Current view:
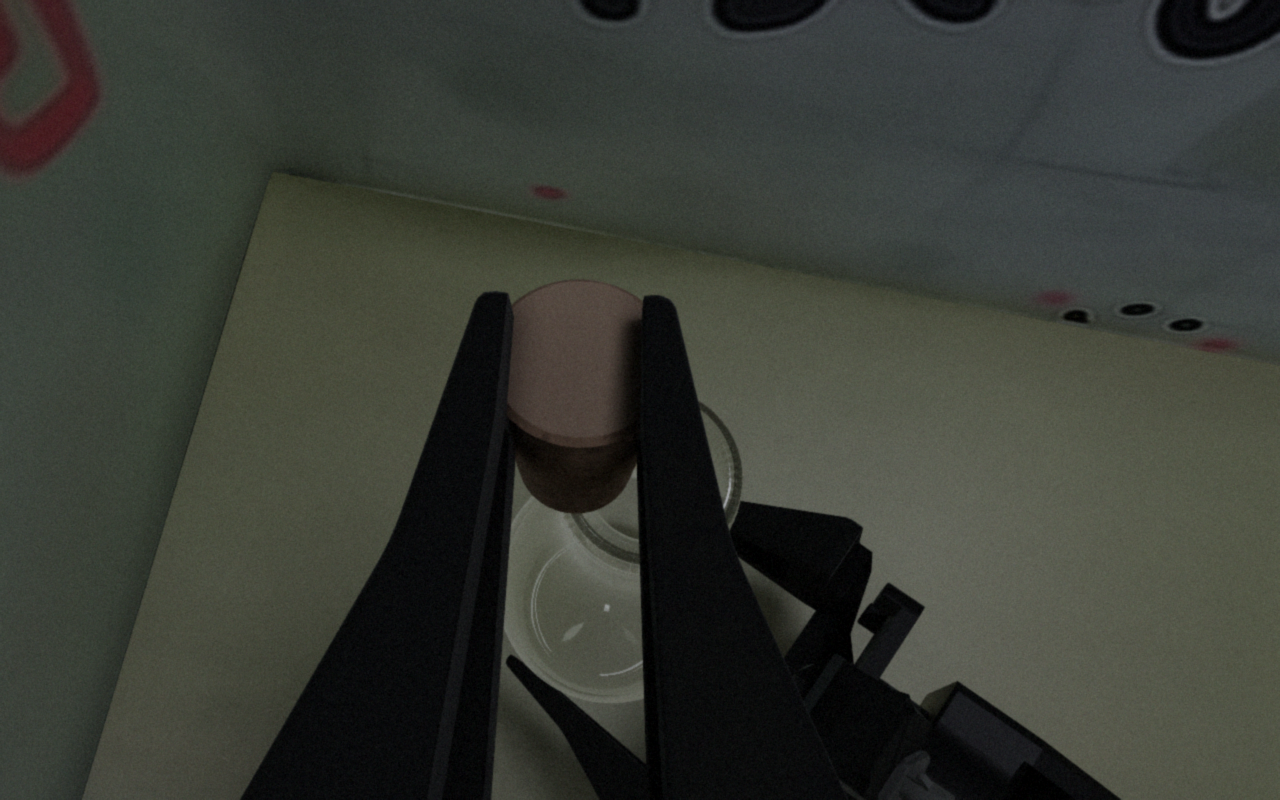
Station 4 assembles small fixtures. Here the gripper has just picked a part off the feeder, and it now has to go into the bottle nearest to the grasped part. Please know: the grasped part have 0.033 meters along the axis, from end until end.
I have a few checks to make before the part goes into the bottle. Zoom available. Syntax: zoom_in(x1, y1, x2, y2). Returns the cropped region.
zoom_in(310, 190, 840, 720)
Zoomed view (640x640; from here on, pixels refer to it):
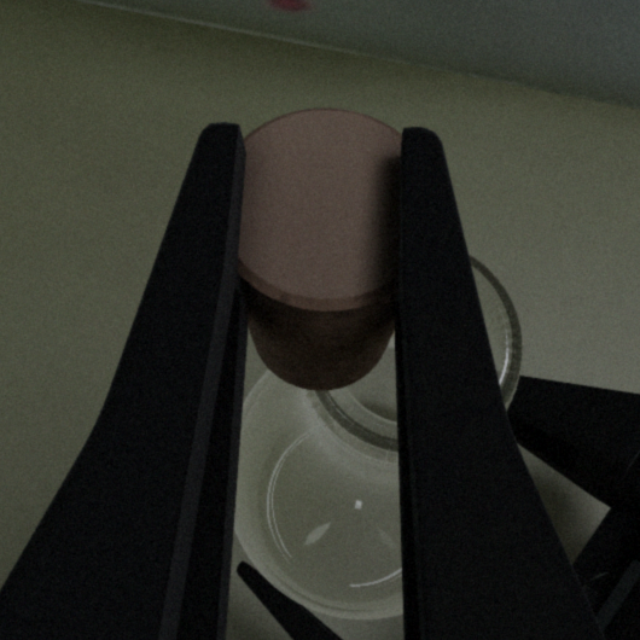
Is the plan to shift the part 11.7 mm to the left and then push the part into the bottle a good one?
No. That move goes the wrong way. Swing the part's top 11 deg toward the bottom of the picture, pivoting on its leading end. Move the part 11.7 mm to the right. Then push it straight in.
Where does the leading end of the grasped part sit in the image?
(320, 327)
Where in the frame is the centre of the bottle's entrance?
(414, 341)
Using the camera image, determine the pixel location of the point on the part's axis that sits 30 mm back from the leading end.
(326, 217)
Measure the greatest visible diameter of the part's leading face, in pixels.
139 px
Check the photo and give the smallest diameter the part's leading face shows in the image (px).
128 px
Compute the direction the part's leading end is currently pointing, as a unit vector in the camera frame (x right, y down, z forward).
[-0.07, 0.43, 0.90]
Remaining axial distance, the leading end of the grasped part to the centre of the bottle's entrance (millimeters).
Can't tell exactly when looking along the axis: about 0 to 10 mm. A side view would settle it.
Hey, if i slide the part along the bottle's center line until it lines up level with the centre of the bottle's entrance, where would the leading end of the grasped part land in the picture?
(321, 335)
